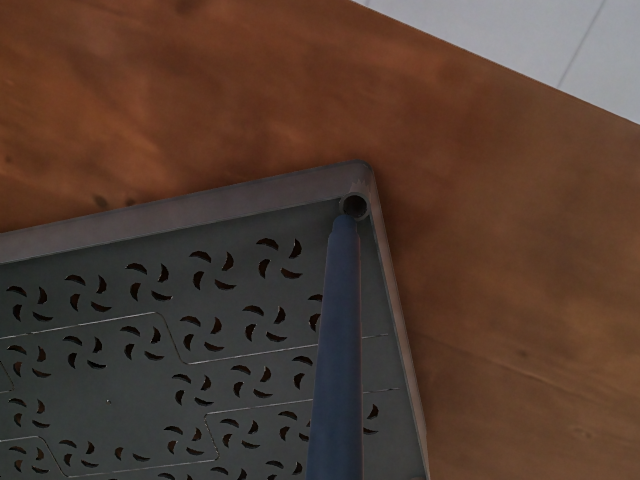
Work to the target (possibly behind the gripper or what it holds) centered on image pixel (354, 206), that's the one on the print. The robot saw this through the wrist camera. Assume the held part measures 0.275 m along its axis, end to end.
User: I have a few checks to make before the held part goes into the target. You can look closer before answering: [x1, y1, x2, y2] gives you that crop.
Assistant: [300, 180, 400, 280]
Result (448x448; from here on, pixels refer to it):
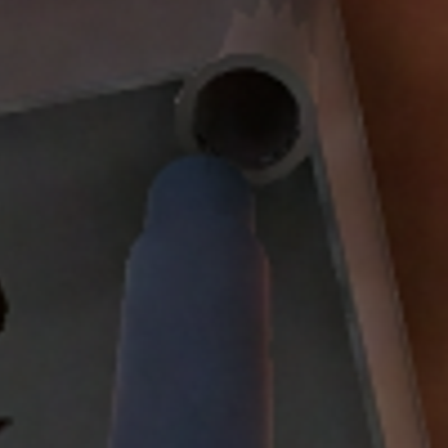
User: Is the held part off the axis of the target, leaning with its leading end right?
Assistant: no
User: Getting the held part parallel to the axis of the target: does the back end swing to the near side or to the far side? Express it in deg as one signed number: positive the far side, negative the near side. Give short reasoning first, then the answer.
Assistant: Leading end at (200, 203)
30 mm back along its center line: (195, 326)
If it were straight, that would be at (188, 309)
The difference has a component of 16.7 px to the far side
At about 8.51 px/mm, that's 16.7 / 8.51 = 2.0 mm
Its back end leans asin(2.0 / 30) = 4° that way, so its leading end points to the near side
Final answer: -4
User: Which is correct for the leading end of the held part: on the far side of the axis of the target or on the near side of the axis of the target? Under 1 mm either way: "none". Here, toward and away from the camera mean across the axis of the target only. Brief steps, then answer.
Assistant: Leading end at (200, 203), target at (245, 120)
Gap along the axis ≈ 2.7 mm
Pushed straight in, it lands at (201, 194)
Its miss has a component of 77.8 px to the far side
Scale that way ≈ 7.92 px/mm
Offset = 77.8 / 7.92 = 9.8 mm
Final answer: far side
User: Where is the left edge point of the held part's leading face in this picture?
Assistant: (147, 198)
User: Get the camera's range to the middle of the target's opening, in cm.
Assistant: 28.2 cm
